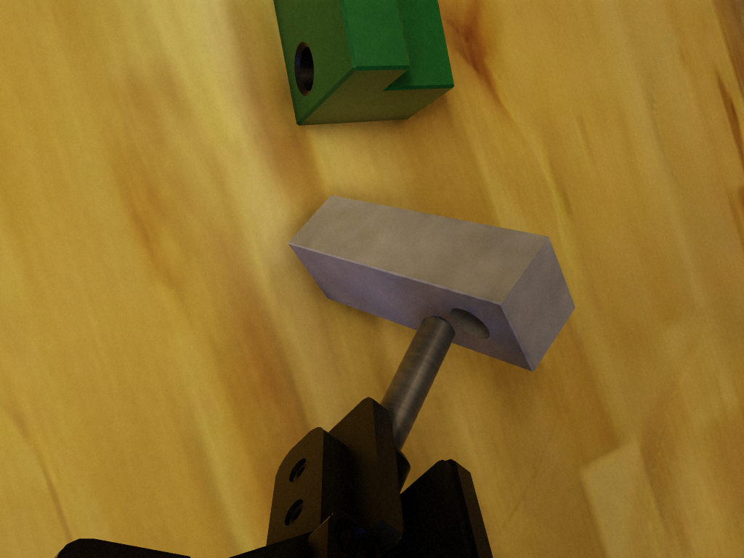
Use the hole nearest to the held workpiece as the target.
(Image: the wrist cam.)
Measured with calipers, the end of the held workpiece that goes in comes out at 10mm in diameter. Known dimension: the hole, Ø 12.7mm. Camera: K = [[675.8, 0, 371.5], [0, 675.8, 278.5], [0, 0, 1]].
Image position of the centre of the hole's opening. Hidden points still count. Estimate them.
(469, 323)
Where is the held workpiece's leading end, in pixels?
(440, 323)
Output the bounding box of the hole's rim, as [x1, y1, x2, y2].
[450, 308, 489, 338]
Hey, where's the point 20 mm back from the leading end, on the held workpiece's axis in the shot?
(411, 383)
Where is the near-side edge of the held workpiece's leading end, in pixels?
(445, 315)
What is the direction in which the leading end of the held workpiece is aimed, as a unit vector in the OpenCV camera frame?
[0.43, -0.74, 0.51]
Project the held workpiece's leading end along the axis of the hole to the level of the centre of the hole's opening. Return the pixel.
(450, 310)
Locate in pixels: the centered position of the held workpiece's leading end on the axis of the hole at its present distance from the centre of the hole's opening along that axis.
(460, 337)
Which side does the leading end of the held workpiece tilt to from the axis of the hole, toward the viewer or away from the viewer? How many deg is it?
away, 8°
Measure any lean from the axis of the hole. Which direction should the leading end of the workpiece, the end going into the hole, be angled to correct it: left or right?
right
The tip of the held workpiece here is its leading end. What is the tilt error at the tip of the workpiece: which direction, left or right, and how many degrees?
Left, 9°
